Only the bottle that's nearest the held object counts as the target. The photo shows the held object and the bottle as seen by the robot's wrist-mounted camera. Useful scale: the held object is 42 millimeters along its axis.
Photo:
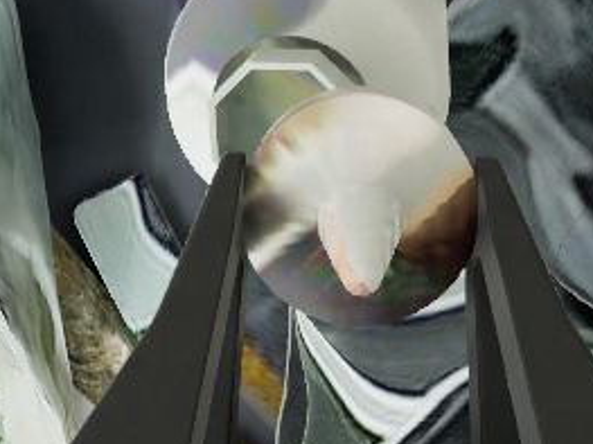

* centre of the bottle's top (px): (282, 135)
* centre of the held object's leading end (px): (359, 194)
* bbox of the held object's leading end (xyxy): [249, 86, 468, 296]
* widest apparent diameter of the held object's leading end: 221 px
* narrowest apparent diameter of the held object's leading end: 211 px
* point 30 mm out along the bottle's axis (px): (252, 200)
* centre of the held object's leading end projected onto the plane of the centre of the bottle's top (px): (369, 140)
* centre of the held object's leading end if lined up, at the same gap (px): (258, 187)
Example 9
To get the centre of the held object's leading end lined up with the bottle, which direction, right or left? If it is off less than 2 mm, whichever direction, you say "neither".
left
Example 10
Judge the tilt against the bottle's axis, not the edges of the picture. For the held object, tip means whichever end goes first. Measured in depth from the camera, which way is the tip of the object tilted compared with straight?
Away from the camera
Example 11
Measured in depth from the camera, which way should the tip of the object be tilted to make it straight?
Toward the camera
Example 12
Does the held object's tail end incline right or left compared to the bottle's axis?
right
